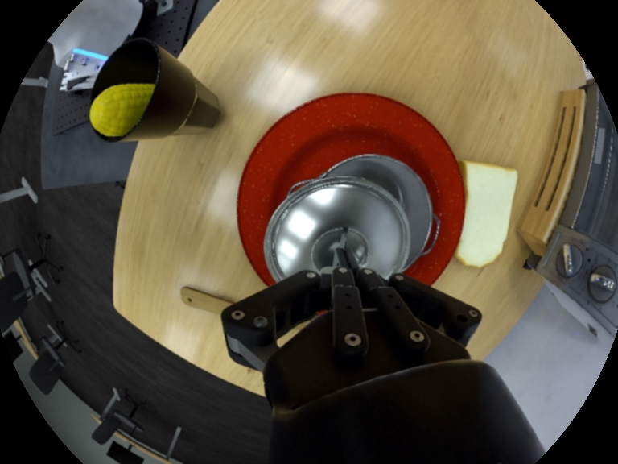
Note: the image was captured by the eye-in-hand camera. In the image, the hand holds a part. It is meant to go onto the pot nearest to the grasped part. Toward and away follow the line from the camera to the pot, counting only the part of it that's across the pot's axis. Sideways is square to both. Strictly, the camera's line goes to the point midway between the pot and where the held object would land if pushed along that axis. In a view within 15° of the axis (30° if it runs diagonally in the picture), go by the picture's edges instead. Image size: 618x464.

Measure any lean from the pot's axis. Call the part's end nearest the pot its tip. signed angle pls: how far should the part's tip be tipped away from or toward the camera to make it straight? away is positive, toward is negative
+6°
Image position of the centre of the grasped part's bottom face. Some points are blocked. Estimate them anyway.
x=339, y=249
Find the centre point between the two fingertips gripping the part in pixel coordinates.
x=341, y=258
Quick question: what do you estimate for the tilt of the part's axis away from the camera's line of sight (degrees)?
30
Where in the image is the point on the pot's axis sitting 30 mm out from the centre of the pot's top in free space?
x=382, y=237
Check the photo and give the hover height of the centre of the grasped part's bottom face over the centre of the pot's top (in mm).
11.3
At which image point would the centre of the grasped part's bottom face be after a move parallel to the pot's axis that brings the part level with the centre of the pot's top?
x=337, y=244
